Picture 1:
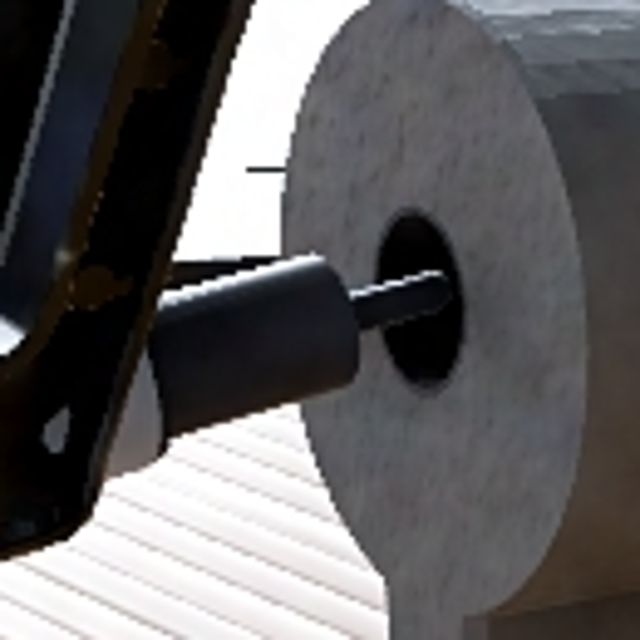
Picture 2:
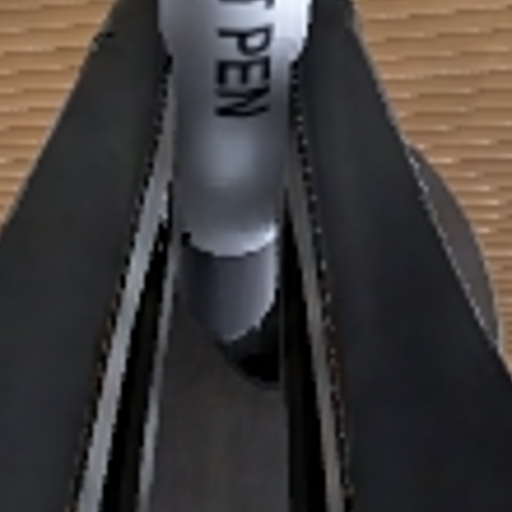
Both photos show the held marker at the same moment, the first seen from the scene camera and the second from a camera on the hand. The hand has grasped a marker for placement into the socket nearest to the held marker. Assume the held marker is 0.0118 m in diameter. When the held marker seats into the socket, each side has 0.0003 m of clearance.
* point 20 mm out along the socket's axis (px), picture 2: (285, 226)
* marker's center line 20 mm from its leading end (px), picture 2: (230, 214)

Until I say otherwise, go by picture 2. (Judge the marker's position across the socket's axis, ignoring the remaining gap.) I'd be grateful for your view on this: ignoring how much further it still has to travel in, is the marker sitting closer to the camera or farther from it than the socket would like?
closer

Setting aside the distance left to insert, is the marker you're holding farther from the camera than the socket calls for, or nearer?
Nearer
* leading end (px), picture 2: (225, 332)

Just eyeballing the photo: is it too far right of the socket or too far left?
It's too far left.

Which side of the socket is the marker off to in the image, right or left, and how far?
Left, 5.0 mm
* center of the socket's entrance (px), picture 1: (418, 301)
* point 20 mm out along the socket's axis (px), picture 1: (158, 331)

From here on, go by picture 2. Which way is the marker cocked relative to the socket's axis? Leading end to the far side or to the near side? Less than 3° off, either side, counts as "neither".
near side
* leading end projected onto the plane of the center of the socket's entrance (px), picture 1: (456, 286)

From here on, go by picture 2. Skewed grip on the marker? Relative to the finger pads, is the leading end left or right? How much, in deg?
0°
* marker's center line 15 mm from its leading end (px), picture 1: (254, 342)
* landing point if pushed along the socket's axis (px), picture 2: (225, 334)
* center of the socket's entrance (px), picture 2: (277, 308)
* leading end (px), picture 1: (449, 287)

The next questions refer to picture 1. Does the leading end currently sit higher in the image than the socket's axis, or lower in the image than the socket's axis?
higher

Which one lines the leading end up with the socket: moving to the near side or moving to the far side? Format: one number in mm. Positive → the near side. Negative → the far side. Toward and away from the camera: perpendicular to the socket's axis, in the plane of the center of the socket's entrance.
-5.7

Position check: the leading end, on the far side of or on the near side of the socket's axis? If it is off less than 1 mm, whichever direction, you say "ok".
near side
